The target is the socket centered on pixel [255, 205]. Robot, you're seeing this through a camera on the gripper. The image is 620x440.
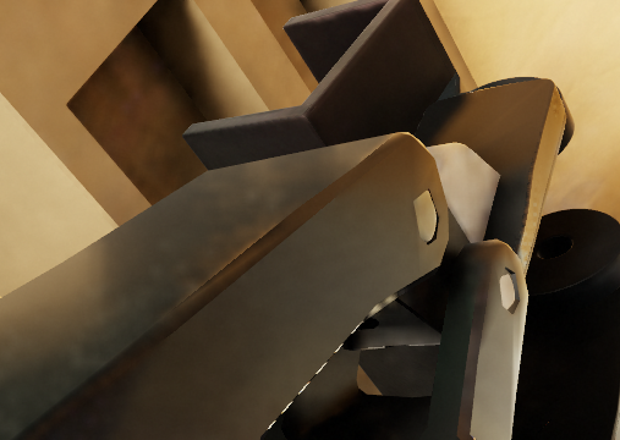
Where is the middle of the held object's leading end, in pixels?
[339, 220]
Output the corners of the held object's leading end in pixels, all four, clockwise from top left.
[290, 16], [454, 281], [384, 403], [180, 135]
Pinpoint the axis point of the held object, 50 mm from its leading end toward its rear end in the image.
[556, 215]
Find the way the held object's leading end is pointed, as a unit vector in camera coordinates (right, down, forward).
[-0.73, 0.02, 0.69]
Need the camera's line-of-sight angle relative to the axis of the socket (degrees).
52°
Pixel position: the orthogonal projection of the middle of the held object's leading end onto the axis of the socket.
[278, 199]
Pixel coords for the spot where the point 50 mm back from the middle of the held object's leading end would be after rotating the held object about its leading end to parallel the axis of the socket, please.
[574, 169]
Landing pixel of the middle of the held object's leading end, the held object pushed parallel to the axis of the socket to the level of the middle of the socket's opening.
[317, 225]
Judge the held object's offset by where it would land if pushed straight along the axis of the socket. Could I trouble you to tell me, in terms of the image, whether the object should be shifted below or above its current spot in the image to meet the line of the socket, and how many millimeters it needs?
Above, 6.6 mm
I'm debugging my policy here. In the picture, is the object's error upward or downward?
Downward
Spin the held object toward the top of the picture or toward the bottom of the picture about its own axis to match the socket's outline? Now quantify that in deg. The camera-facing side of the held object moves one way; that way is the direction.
Down, 1°
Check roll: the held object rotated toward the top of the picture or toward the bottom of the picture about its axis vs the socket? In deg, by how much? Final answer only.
Up, 1°
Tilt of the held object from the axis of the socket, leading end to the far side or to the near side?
Far side
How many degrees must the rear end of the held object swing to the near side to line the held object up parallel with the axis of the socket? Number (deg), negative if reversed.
-12
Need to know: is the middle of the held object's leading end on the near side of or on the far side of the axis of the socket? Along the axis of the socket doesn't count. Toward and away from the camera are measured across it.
Far side
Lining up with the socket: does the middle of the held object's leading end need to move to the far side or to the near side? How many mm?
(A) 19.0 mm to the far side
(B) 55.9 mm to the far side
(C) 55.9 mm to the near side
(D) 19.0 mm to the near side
D
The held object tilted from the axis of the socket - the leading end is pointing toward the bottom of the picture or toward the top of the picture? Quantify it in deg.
Up, 8°
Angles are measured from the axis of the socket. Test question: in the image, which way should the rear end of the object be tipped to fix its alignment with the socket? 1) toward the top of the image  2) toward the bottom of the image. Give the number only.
1
